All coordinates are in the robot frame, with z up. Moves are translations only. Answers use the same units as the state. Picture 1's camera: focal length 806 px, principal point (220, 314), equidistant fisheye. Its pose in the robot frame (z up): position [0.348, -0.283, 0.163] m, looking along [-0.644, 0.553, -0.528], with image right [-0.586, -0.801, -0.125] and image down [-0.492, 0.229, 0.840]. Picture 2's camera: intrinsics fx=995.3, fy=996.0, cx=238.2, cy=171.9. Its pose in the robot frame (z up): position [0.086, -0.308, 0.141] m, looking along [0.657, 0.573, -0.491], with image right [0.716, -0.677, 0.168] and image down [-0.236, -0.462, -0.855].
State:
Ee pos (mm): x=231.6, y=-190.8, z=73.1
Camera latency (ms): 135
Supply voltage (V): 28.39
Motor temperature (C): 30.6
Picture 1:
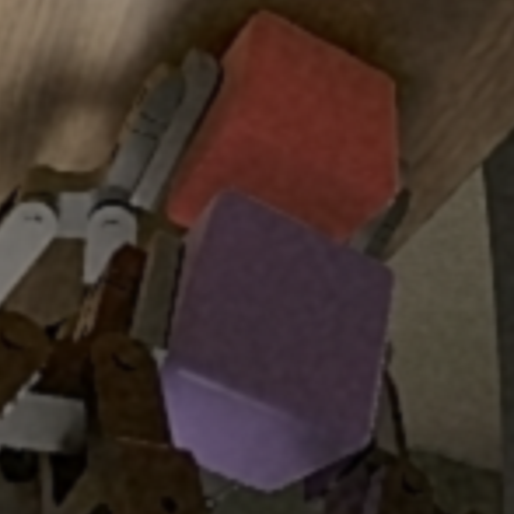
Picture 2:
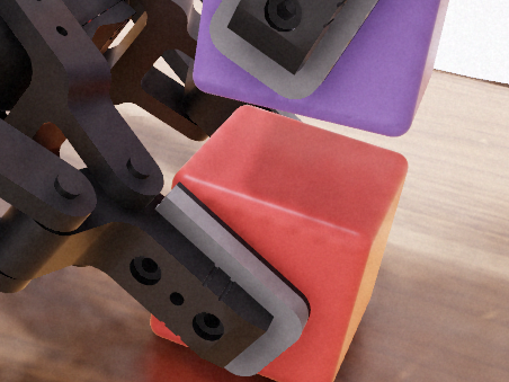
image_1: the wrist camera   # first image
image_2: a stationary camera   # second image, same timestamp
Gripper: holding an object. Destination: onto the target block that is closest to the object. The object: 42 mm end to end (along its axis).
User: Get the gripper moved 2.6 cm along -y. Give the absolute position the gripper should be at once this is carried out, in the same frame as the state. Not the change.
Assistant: x=231.6, y=-216.8, z=73.1
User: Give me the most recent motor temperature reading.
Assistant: 30.6 C
